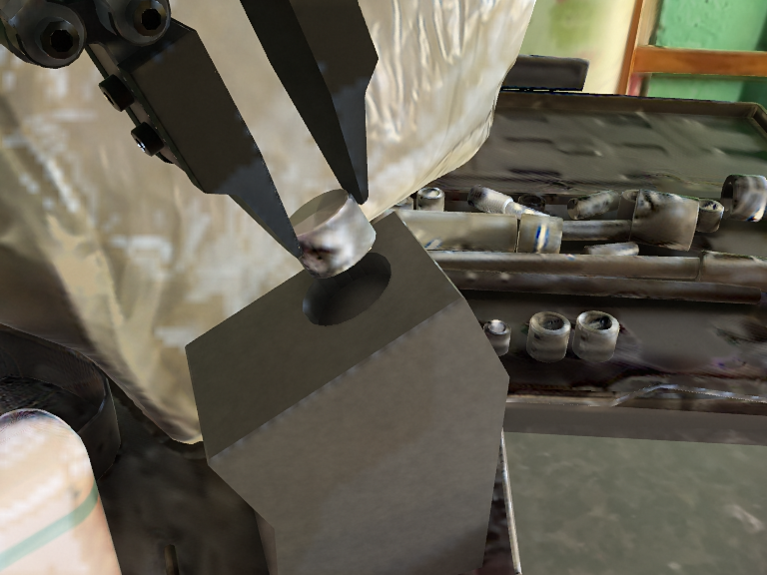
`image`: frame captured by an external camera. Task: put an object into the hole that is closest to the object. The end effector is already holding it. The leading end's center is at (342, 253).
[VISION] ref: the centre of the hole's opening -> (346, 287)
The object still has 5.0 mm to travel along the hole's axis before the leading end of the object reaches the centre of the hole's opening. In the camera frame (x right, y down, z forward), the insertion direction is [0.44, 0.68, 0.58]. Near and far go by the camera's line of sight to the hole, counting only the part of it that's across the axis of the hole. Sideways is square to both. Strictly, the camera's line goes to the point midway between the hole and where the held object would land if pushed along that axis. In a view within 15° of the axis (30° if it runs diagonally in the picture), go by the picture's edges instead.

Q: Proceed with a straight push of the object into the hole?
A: Not yet. Tilt the object's back end 8° to the near side, pivoting on its leading end. Move the object 3.7 mm left and 4.9 mm to the near side. Then push it straight in.
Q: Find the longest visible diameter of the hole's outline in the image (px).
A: 100 px
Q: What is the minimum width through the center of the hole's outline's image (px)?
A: 56 px
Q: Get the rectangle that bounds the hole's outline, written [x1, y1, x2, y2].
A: [302, 252, 391, 325]
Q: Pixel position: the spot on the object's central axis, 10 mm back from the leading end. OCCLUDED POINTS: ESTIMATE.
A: (319, 219)
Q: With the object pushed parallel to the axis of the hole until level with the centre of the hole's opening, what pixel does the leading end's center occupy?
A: (352, 269)
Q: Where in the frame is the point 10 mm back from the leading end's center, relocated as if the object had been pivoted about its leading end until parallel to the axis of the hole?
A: (321, 222)
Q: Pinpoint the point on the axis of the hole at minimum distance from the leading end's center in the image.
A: (335, 272)
